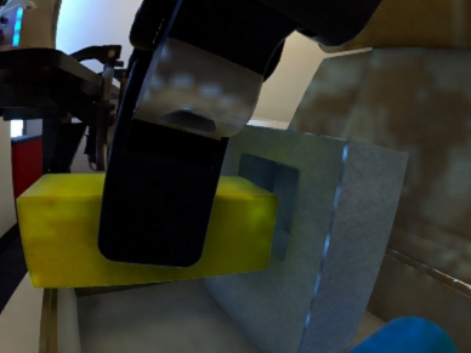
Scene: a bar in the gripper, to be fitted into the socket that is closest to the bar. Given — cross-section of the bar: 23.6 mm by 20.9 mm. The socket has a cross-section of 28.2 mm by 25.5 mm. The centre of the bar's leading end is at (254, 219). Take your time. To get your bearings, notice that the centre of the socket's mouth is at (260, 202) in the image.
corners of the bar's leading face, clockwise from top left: (242, 176), (281, 196), (269, 270), (234, 236)
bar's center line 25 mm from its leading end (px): (168, 222)
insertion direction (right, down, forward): [0.80, -0.06, 0.60]
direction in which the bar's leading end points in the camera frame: [0.86, -0.01, 0.51]
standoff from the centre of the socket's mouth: 1 mm

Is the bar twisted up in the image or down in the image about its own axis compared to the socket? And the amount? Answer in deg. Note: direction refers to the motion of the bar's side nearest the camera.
0°

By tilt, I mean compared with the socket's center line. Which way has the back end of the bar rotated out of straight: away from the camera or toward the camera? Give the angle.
Away from the camera, 6°

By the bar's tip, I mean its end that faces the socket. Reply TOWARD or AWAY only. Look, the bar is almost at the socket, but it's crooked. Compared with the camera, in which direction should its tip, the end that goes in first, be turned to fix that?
AWAY

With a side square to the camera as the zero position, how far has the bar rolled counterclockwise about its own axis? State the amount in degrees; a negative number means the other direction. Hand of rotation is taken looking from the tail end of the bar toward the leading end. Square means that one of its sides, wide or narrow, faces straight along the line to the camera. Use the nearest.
-21

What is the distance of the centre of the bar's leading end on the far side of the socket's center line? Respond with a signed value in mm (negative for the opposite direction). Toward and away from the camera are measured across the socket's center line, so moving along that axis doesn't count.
2

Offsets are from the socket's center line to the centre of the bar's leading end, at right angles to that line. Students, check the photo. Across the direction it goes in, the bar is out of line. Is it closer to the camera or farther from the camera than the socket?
Farther

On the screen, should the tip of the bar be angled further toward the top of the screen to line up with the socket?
Yes

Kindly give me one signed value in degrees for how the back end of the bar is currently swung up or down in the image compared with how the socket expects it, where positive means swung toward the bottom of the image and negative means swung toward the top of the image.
-3°
